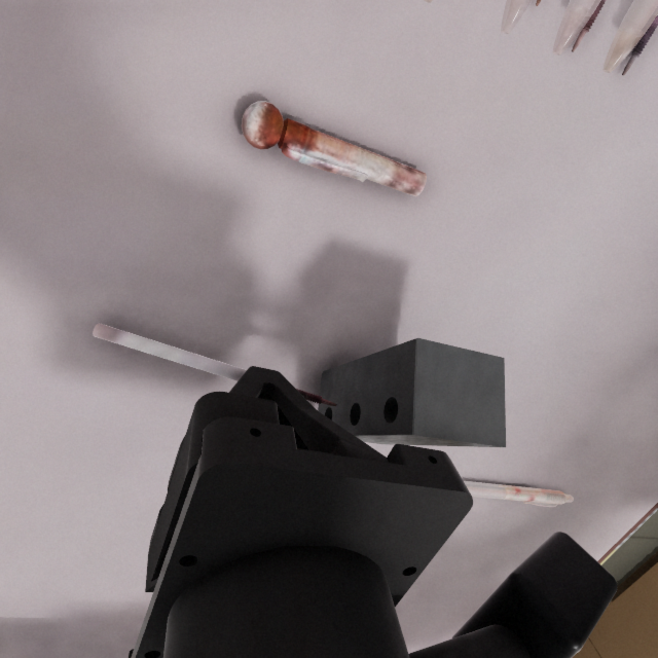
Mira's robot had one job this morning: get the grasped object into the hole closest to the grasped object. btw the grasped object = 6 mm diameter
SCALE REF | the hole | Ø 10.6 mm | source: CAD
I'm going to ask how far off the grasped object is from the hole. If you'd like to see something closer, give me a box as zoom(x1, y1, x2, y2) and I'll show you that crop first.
zoom(290, 350, 400, 460)
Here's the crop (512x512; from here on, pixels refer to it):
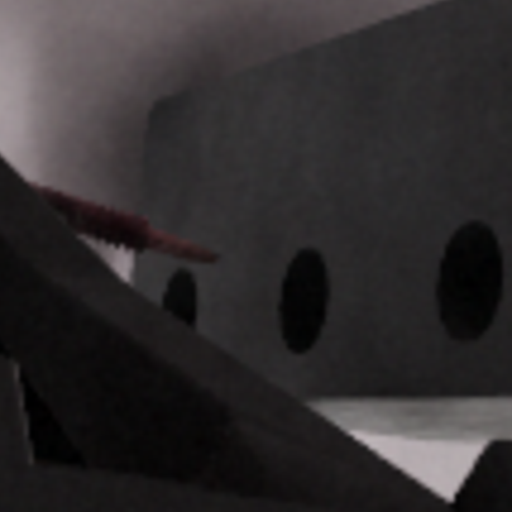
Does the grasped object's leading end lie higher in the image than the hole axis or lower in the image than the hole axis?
Higher
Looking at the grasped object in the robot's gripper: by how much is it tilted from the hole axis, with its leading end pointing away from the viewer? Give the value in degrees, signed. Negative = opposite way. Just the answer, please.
-9
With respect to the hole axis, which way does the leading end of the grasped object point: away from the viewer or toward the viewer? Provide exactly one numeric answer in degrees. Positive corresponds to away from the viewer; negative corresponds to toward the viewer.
-9
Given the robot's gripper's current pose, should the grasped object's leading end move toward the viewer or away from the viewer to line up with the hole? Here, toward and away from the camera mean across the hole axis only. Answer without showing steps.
Toward
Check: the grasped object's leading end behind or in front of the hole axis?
Behind
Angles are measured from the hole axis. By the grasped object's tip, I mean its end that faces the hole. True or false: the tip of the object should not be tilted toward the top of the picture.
False
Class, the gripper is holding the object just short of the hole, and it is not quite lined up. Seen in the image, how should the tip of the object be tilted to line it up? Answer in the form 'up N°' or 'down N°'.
up 9°
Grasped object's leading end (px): [218, 260]
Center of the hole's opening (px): [303, 300]
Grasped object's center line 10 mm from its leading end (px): [125, 231]
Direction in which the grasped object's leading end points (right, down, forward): [0.93, 0.32, 0.18]
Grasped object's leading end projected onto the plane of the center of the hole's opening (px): [282, 269]
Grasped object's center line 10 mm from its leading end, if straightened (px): [127, 246]
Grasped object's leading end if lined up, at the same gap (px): [238, 290]
